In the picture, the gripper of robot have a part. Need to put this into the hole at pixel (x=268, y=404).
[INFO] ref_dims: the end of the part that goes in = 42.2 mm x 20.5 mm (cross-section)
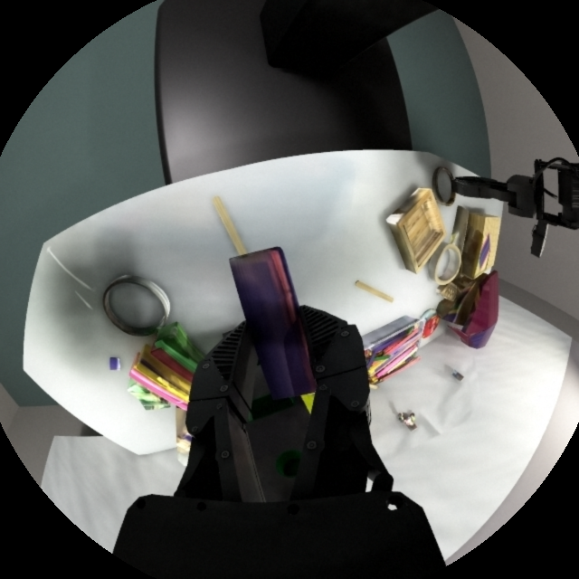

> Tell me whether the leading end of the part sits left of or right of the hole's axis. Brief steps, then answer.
Leading end at (297, 390), hole at (268, 404)
Gap along the axis ≈ 9.4 mm
Pushed straight in, it lands at (299, 395)
Its miss has a component of 31.5 px right
Scale that way ≈ 1.1 px/mm
Offset = 31.5 / 1.1 = 28.6 mm
Answer: right

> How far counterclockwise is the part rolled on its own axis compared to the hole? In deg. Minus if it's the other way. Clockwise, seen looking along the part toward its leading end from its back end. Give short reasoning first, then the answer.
Across its leading end, its midline runs from (274, 394) to (320, 385)
Matched to the hole, that would run from (274, 398) to (318, 381)
So it's rolled about 16° clockwise
Answer: -16

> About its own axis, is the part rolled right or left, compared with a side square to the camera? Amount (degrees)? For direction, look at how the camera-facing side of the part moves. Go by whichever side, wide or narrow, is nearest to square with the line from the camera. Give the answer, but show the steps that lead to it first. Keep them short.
Across its leading end, its midline runs from (274, 394) to (320, 385)
Square to the camera, that would run from (274, 396) to (319, 383)
So it's rolled about 9° left
Answer: 9° left

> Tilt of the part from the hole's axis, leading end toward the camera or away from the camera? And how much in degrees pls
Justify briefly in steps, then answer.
Leading end at (297, 390)
50 mm back along its center line: (282, 342)
If it were straight, that would be at (284, 351)
The difference has a component of 9.9 px away from the camera
At about 0.88 px/mm, that's 9.9 / 0.88 = 11.2 mm
Its back end leans asin(11.2 / 50) = 13° that way, so its leading end points toward the camera
Answer: 13° toward
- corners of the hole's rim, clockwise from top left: (244, 403), (286, 387), (294, 404), (249, 421)
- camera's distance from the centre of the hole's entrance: 20.9 cm
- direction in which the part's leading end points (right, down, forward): [0.24, 0.94, 0.24]
